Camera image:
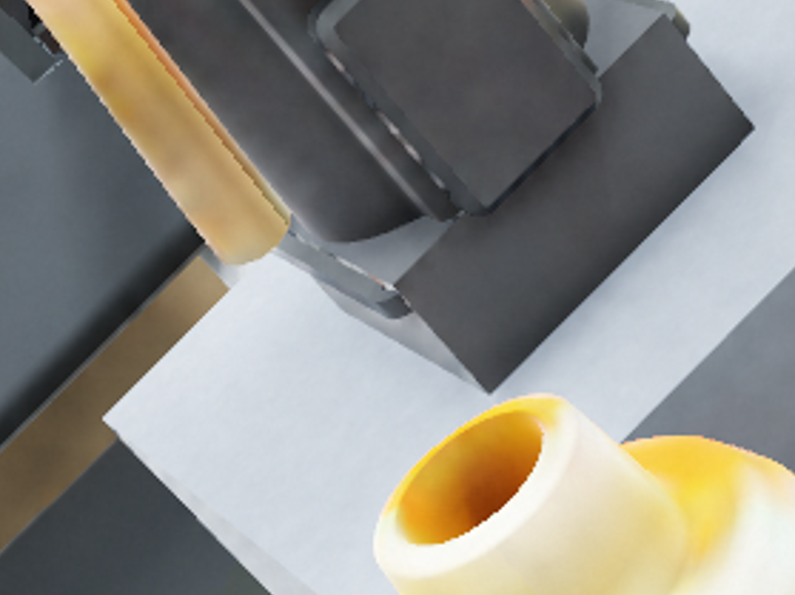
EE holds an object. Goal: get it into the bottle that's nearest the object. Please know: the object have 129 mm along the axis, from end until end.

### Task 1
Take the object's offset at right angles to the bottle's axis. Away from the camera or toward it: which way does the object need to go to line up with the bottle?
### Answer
toward
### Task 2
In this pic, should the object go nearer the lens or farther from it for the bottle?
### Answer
Nearer
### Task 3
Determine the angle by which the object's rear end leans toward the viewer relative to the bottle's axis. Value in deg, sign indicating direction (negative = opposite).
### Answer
9
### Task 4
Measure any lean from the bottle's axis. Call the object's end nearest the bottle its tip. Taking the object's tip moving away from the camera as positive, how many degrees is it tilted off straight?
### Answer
9°
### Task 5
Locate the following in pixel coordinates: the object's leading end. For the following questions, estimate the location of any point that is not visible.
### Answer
(260, 240)
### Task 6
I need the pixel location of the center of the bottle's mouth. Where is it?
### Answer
(469, 479)
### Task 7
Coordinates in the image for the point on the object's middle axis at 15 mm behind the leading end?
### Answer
(145, 120)
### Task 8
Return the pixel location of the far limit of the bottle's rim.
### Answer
(441, 448)
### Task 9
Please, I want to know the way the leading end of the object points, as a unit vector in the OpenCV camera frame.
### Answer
[0.62, 0.57, 0.54]
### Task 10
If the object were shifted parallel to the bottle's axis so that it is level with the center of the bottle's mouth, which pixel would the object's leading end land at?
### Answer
(463, 464)
